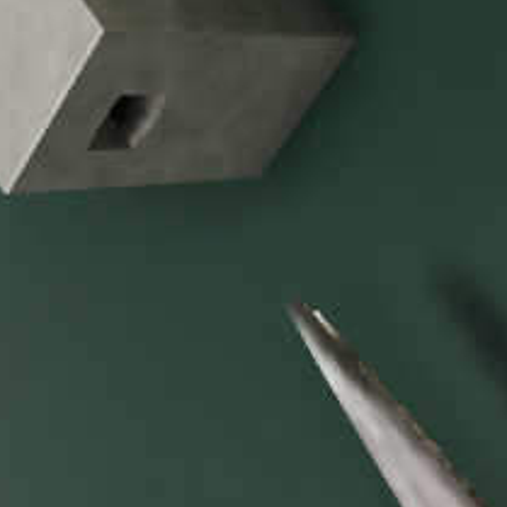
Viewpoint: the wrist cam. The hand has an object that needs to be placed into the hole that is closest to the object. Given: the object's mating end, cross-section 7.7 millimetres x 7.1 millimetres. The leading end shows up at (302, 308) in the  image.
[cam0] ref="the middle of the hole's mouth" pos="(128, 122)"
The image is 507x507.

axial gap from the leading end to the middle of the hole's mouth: 31.5 mm
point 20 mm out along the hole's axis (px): (221, 254)

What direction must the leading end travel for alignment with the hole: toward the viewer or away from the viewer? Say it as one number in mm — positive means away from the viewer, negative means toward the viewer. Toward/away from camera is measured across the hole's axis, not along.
2.2

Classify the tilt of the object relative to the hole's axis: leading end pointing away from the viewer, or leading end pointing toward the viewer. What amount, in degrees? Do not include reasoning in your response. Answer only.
1° away

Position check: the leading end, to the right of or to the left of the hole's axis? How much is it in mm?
3.6 mm right
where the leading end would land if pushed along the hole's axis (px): (149, 95)

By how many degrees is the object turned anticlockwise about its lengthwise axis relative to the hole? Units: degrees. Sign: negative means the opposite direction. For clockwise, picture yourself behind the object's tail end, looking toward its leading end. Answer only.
-28
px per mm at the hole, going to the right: 9.0
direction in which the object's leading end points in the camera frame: [-0.55, -0.73, 0.41]
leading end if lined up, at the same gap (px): (279, 335)
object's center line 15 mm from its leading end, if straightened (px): (383, 421)

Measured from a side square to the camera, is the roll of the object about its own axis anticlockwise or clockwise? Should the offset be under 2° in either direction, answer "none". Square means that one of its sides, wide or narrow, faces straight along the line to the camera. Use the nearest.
anticlockwise
